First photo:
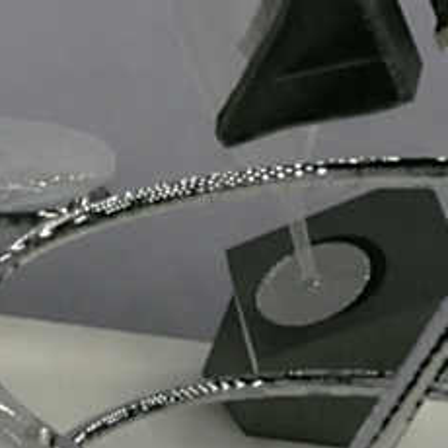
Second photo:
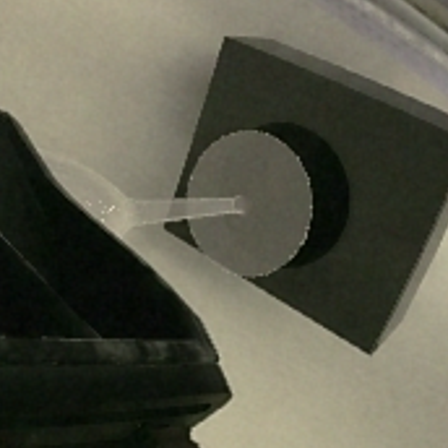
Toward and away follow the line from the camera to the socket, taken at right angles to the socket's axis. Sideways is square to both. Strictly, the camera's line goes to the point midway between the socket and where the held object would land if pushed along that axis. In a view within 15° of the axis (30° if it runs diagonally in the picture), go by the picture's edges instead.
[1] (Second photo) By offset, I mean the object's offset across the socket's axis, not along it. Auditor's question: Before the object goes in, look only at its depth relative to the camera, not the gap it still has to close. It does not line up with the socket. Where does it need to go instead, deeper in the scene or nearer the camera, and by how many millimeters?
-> Nearer the camera, 12 mm
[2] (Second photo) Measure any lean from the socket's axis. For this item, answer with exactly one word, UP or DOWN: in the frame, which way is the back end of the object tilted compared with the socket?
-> UP
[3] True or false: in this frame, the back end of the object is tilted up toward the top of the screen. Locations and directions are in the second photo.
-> True
